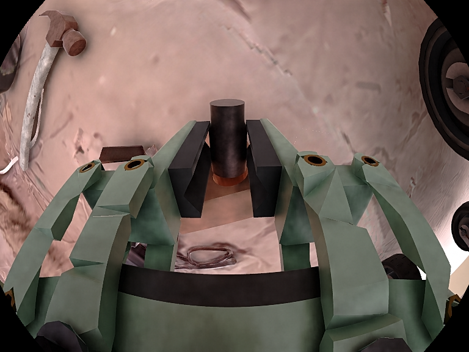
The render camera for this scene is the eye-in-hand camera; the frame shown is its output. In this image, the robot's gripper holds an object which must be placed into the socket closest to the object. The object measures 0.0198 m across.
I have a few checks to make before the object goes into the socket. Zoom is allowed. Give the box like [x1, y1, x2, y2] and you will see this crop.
[170, 70, 300, 200]
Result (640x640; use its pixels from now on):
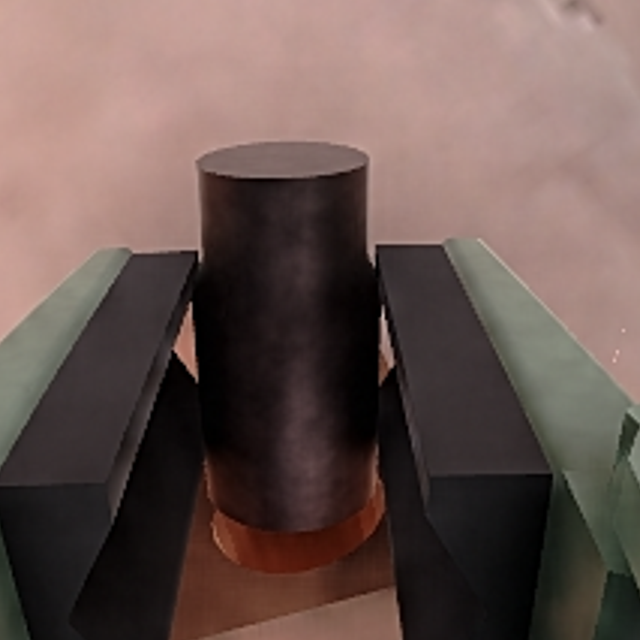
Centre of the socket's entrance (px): [297, 507]
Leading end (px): [291, 481]
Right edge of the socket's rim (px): [382, 483]
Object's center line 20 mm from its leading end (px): [286, 324]
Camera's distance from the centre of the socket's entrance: 10.5 cm
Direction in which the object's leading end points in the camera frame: [0.01, 0.81, 0.59]
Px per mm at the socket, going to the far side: 5.6
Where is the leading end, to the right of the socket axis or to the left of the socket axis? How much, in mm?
0.1 mm right
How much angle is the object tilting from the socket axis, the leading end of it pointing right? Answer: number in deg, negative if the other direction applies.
-12
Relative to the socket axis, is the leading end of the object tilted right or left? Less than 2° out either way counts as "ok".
Left
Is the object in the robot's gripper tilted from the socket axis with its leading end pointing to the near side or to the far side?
Near side
